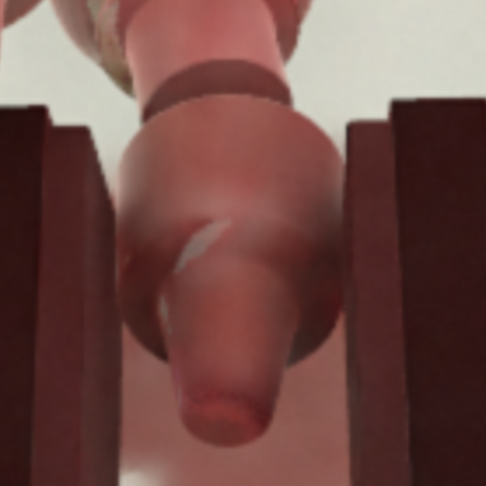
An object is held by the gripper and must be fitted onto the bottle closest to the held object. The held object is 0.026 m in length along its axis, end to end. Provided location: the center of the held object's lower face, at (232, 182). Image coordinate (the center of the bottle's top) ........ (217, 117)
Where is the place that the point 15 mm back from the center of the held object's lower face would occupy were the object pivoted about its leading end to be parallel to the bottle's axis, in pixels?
(263, 322)
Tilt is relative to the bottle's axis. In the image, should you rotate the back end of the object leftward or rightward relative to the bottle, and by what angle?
Rightward, 9°
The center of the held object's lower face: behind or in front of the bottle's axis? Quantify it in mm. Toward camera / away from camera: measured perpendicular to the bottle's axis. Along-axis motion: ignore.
2 mm behind
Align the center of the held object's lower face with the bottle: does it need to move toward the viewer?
Yes
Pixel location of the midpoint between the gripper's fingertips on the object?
(225, 181)
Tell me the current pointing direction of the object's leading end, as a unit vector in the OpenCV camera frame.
[0.07, -0.56, 0.83]
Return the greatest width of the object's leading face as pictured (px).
232
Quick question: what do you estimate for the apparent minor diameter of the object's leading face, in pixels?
177
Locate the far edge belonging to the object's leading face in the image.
(249, 267)
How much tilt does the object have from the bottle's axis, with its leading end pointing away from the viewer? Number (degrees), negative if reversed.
+6
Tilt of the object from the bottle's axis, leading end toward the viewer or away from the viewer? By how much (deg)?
6 degrees away
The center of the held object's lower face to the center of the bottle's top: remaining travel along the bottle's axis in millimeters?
6 mm
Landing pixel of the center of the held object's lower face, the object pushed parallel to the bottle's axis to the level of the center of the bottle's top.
(221, 136)
